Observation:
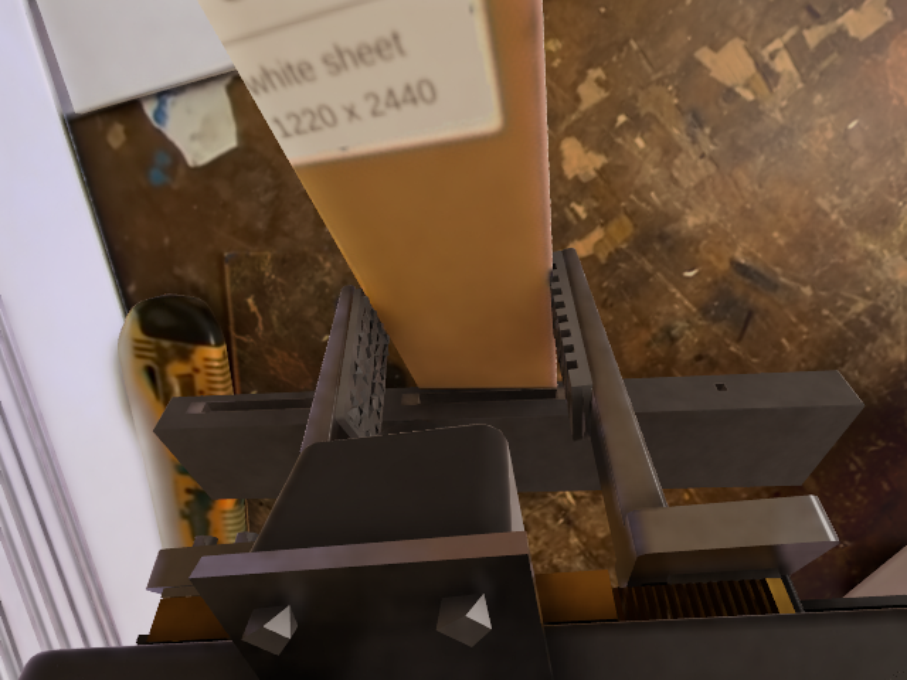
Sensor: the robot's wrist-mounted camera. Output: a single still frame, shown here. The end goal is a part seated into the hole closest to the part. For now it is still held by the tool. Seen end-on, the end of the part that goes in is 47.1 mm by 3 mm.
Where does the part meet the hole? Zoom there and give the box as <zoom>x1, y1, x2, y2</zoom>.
<zoom>290, 0, 850, 560</zoom>
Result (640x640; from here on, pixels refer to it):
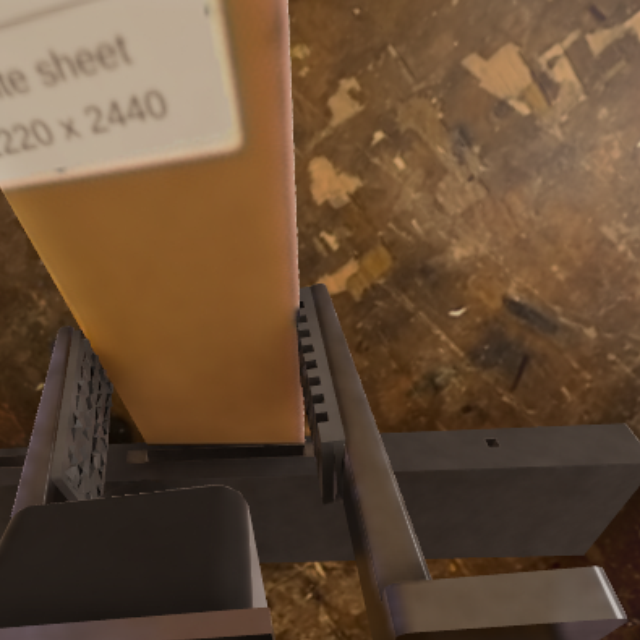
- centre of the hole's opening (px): x=224, y=453
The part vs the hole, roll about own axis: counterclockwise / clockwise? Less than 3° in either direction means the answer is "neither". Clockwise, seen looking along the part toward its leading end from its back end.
clockwise
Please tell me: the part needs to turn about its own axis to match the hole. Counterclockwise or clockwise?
counterclockwise
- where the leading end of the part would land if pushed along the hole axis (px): x=224, y=453
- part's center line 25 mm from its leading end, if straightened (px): x=220, y=377
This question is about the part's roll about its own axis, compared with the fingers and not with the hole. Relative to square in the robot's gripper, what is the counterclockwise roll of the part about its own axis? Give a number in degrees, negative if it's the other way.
-8
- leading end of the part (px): x=224, y=440
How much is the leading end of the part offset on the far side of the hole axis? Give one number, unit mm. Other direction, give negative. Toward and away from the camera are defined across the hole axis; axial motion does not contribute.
0.0
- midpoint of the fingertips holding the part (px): x=196, y=343
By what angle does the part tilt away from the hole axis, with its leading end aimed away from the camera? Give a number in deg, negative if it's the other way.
13
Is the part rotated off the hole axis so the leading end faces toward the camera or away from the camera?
away
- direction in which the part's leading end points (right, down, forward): [0.20, 0.55, 0.81]
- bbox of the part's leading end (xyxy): [147, 435, 304, 445]
